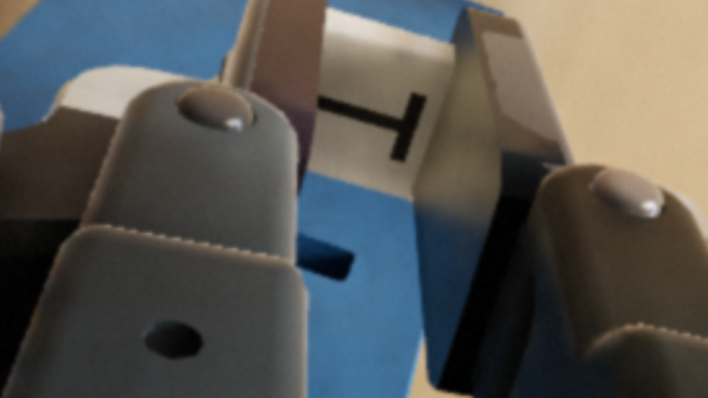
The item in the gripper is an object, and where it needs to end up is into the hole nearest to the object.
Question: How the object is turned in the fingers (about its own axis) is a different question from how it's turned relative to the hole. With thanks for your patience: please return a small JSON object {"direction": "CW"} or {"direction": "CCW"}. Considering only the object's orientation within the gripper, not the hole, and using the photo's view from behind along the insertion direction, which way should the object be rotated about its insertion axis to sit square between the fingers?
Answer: {"direction": "CCW"}
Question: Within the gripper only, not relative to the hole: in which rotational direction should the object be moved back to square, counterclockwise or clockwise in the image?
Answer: Counterclockwise
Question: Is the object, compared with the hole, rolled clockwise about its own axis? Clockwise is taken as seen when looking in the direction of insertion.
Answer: No
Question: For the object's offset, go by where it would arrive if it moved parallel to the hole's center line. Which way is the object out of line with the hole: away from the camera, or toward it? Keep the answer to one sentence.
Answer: It is out of line toward the camera.
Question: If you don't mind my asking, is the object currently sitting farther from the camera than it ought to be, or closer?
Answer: closer
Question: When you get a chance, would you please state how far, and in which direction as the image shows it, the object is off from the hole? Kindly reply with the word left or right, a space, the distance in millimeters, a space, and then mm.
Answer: right 5.9 mm
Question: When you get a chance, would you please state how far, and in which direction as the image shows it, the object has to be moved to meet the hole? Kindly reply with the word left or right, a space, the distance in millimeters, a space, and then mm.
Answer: left 5.9 mm
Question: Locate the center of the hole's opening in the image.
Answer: x=271, y=240
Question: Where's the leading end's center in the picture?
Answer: x=345, y=173
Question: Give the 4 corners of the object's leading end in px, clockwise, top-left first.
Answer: x=269, y=139, x=427, y=185, x=424, y=208, x=261, y=161
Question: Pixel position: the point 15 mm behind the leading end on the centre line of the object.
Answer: x=379, y=65
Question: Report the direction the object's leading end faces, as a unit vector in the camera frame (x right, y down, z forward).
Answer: [-0.27, 0.83, 0.49]
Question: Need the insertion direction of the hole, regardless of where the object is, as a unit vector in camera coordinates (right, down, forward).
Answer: [-0.28, 0.82, 0.49]
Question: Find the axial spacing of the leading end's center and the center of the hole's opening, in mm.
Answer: 16.1 mm
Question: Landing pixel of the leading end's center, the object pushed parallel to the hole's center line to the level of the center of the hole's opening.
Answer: x=312, y=276
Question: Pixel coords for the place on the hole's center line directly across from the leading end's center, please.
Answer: x=302, y=137
